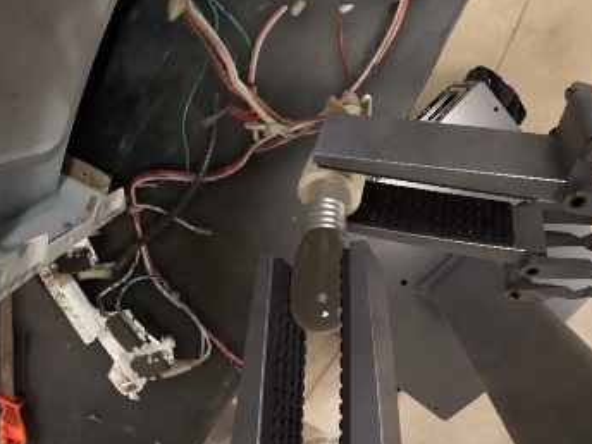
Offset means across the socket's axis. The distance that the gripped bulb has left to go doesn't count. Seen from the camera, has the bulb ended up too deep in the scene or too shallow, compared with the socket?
Too shallow
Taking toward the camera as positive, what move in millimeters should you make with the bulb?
-1.8 mm
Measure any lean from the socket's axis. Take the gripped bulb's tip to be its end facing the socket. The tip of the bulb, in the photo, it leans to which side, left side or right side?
left
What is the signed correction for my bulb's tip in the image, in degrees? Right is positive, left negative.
12°
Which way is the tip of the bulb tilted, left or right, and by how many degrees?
Left, 12 degrees
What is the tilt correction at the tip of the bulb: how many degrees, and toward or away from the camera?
5° away from the camera
